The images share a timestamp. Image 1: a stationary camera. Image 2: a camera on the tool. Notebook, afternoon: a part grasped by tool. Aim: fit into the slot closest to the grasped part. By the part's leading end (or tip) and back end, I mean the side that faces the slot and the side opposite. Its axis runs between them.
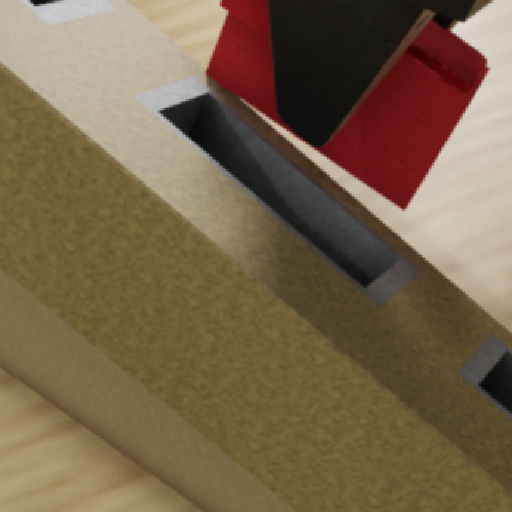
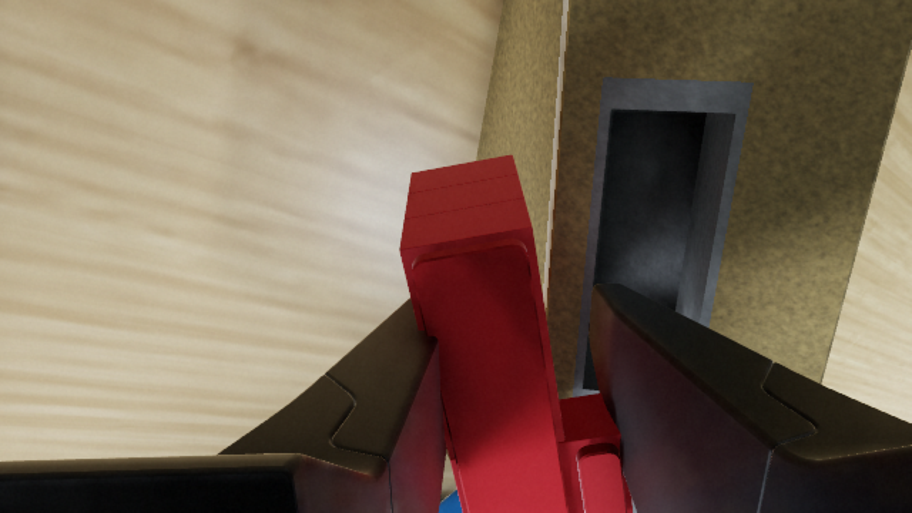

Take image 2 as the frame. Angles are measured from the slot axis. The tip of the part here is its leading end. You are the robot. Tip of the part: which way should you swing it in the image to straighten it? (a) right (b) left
a

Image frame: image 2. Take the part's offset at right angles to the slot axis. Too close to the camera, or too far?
Too far.

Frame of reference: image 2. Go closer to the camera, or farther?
Closer.

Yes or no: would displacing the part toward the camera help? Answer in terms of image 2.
Yes

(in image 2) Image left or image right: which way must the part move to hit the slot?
Image right

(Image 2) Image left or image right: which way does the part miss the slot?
Image left

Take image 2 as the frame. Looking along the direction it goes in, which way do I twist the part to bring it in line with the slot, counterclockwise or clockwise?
Twist it 11° clockwise.
